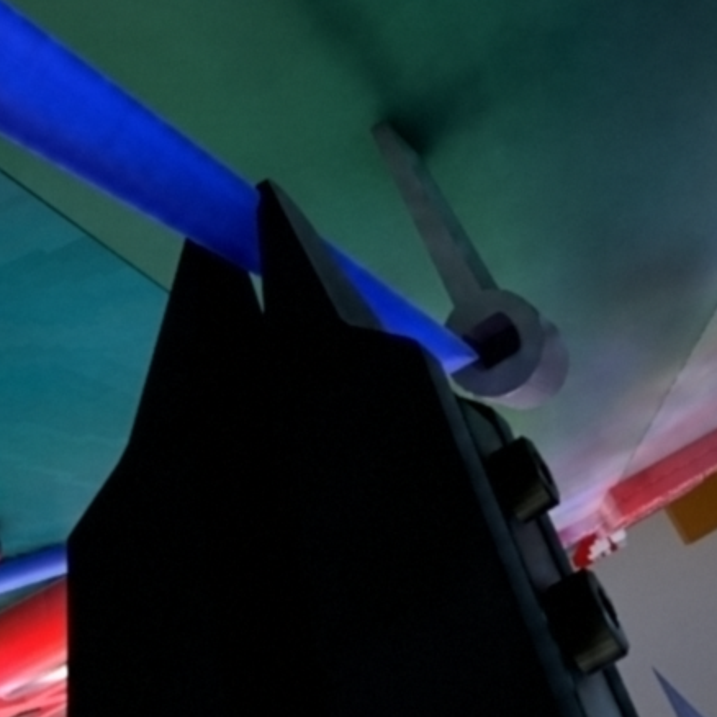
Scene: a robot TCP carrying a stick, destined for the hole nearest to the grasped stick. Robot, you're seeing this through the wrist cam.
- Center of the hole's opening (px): (490,341)
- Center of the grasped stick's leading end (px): (461,365)
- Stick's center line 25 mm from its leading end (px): (417,337)
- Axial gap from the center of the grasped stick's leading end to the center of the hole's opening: 2 mm
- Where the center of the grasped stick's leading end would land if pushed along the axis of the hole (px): (465,367)

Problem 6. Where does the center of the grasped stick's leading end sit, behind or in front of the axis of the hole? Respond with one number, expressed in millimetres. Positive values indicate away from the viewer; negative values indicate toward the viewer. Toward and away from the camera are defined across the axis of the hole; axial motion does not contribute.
3

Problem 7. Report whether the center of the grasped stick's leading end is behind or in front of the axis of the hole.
Behind

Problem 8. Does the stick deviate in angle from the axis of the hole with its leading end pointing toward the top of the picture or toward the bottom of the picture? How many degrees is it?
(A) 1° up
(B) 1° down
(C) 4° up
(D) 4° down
D

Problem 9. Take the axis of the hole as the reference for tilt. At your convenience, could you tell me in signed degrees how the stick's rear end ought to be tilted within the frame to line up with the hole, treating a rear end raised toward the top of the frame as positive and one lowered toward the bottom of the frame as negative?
-4°

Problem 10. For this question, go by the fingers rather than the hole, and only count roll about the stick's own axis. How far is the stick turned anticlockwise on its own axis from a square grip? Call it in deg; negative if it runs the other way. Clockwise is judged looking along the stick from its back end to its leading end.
-1
